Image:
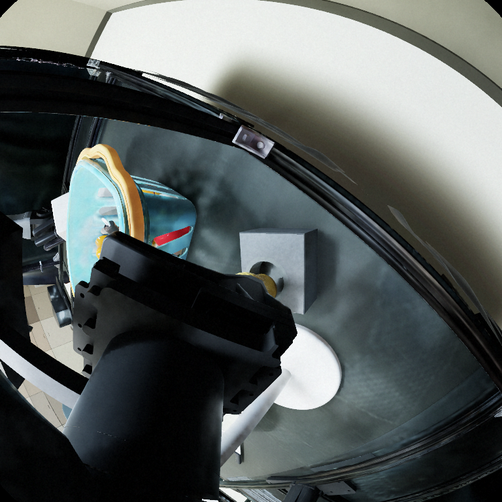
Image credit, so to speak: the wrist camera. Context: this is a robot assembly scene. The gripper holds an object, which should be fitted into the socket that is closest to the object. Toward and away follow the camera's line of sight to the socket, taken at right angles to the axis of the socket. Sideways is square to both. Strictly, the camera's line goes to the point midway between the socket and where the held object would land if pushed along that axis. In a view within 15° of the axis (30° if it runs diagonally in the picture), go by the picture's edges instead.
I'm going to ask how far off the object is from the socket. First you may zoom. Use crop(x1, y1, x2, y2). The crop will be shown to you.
crop(230, 230, 340, 340)
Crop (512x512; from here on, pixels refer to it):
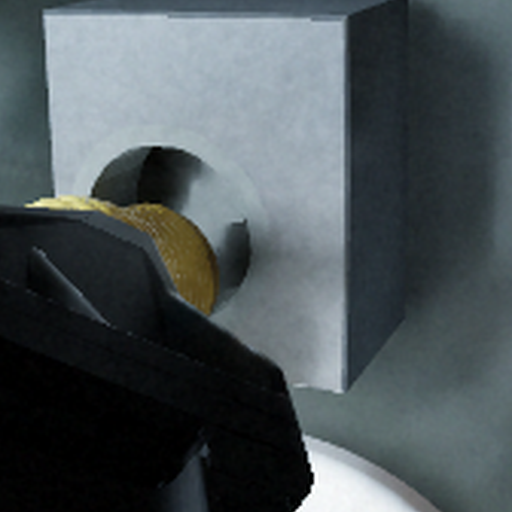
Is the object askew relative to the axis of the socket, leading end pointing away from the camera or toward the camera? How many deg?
toward, 6°
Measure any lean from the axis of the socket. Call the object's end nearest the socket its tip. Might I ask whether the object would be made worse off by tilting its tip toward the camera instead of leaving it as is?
Yes
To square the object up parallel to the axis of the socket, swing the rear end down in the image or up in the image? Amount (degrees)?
down, 11°
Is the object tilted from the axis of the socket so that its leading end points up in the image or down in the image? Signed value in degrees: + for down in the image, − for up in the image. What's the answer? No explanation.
+11
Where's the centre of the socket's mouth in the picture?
(165, 235)
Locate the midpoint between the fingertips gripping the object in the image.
(68, 307)
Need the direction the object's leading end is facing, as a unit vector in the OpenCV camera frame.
[0.67, -0.08, 0.74]
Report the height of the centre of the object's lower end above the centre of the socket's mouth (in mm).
2.6 mm
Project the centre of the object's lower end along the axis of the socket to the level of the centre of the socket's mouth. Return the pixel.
(176, 267)
